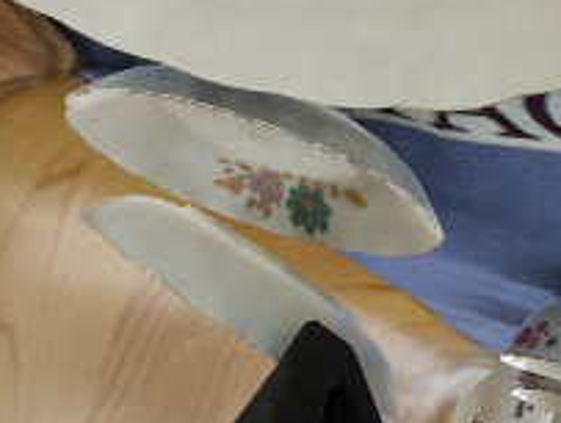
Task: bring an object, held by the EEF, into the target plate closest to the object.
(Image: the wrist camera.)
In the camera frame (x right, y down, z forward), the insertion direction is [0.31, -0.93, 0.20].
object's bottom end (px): (273, 264)
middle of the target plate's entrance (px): (247, 186)
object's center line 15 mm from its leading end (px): (245, 305)
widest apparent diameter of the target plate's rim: 384 px
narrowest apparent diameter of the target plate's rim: 96 px
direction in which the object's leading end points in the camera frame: [0.54, -0.82, 0.15]
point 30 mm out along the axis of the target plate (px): (212, 285)
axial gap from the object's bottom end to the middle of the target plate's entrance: 17 mm
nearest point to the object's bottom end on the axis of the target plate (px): (227, 242)
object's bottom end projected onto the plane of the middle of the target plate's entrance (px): (291, 211)
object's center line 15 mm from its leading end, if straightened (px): (257, 311)
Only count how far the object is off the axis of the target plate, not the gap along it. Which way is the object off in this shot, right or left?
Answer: It's off to the right.
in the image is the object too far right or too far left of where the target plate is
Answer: too far right
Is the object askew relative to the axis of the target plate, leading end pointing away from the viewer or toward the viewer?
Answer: toward
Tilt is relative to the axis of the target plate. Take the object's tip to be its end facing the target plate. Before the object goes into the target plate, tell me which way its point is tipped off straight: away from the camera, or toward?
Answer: Toward
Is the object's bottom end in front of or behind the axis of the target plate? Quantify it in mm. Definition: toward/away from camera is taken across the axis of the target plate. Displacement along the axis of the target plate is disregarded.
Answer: Can't tell exactly from this view: somewhere between 2 mm behind and 16 mm behind. I'd look again from closer, or from another side.
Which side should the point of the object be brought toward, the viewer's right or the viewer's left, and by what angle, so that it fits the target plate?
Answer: The viewer's left, 15°
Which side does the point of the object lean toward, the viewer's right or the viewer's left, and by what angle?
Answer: The viewer's right, 15°
